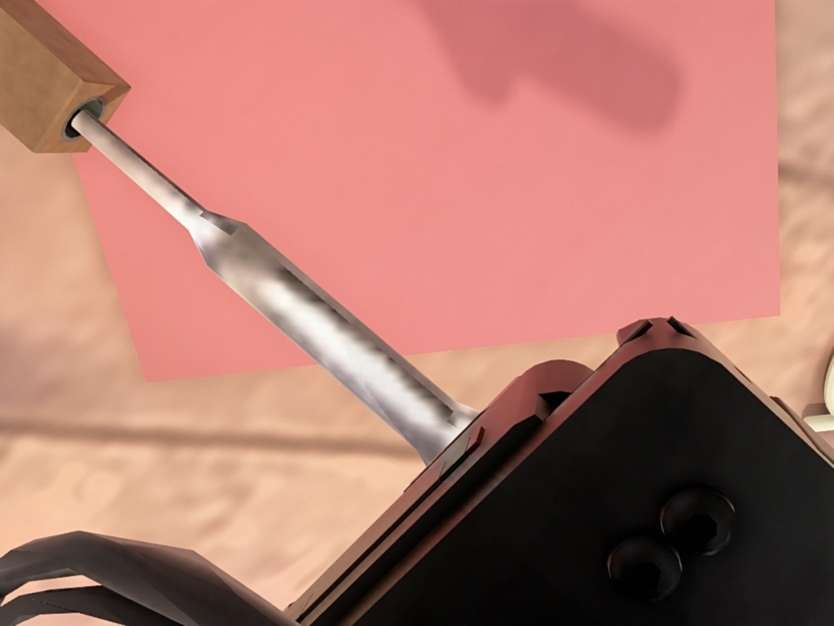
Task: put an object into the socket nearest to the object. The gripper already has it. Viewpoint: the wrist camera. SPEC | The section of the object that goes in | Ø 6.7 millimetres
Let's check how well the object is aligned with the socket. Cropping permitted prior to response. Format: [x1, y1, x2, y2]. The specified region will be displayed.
[40, 10, 250, 220]
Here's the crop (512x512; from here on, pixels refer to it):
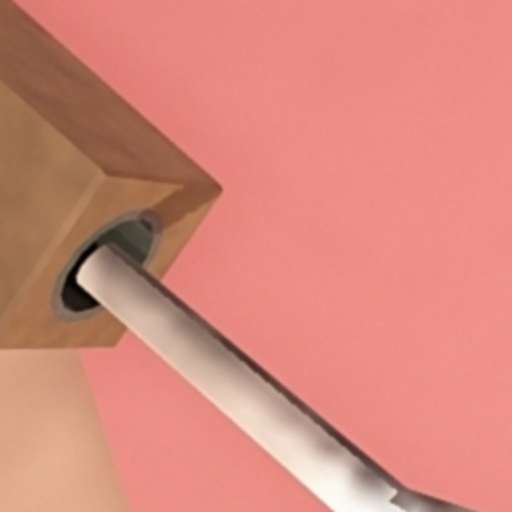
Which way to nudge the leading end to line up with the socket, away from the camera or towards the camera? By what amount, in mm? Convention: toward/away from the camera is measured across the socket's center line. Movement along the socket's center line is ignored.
Away, 2.6 mm
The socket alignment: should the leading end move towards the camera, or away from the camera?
Away
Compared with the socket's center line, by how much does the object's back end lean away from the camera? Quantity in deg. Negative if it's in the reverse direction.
6.5
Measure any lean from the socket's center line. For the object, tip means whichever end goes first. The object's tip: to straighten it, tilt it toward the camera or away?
Away, by 6.5°.
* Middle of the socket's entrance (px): (108, 265)
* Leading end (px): (96, 262)
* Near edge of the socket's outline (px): (87, 247)
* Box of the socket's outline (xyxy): [61, 218, 153, 312]
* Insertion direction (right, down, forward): [-0.75, -0.66, 0.01]
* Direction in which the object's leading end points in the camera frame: [-0.75, -0.66, -0.11]
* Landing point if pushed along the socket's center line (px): (92, 259)
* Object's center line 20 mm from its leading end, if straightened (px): (294, 439)
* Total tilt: 6.5°
